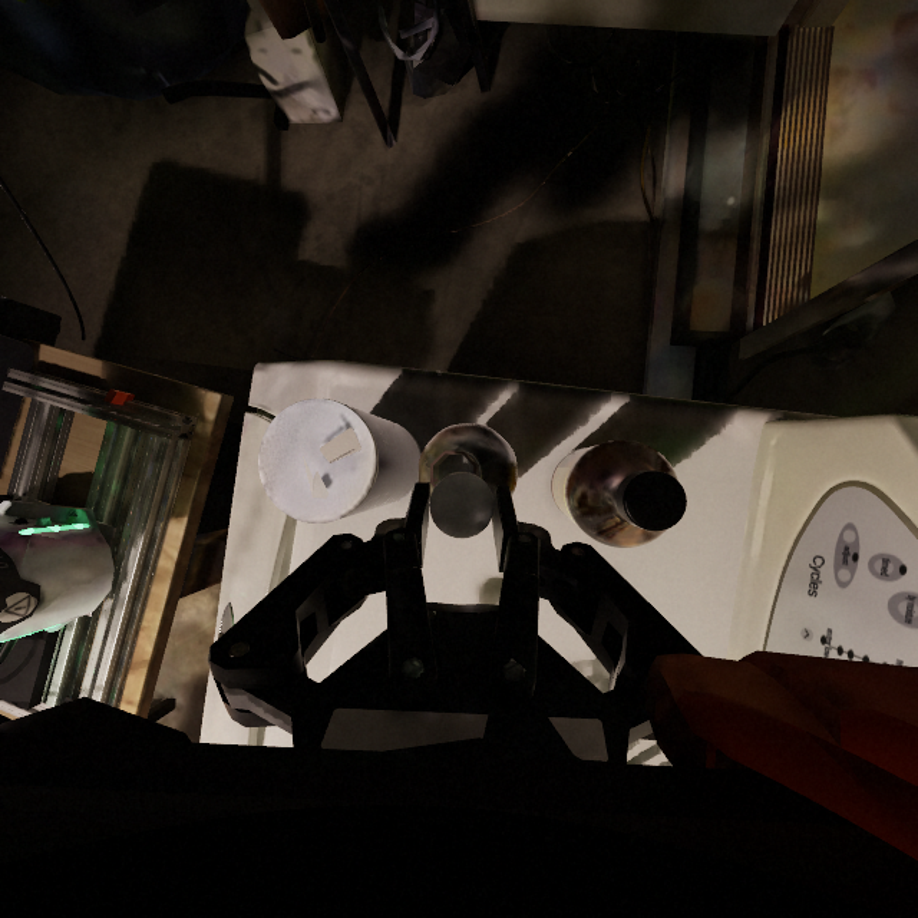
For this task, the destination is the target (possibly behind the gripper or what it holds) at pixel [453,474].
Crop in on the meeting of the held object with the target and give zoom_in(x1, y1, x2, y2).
zoom_in(410, 420, 590, 600)
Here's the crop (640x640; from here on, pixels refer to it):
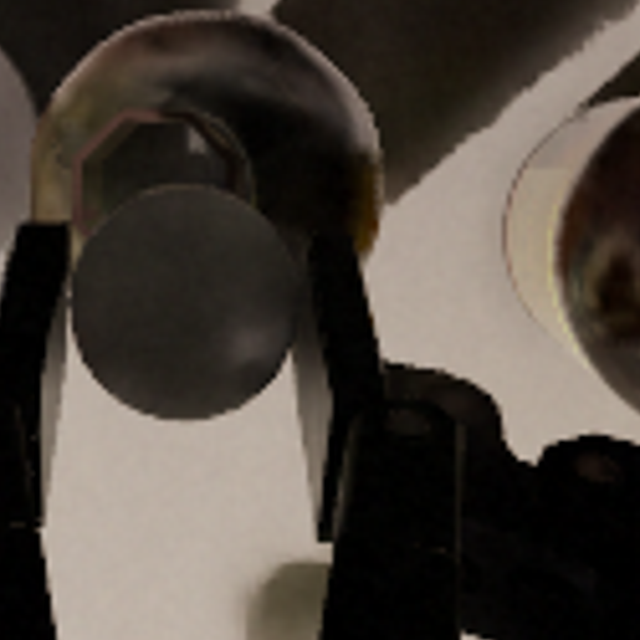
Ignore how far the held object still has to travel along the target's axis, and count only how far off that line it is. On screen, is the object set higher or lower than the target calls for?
lower
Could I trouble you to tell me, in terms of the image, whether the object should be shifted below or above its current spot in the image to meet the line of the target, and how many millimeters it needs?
Above, 14.0 mm
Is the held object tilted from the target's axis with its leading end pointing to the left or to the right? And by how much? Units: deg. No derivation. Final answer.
9.1° left
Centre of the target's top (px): (153, 192)
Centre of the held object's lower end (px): (182, 292)
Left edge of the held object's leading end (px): (71, 293)
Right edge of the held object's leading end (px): (292, 292)
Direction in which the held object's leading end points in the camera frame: [-0.03, 0.02, 1.00]
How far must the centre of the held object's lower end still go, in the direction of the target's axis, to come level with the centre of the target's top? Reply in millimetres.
Can't tell exactly when looking along the axis: probably 0 to 19 mm. A look from the side would settle it.
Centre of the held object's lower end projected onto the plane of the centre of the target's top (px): (187, 289)
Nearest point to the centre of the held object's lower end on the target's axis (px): (147, 192)
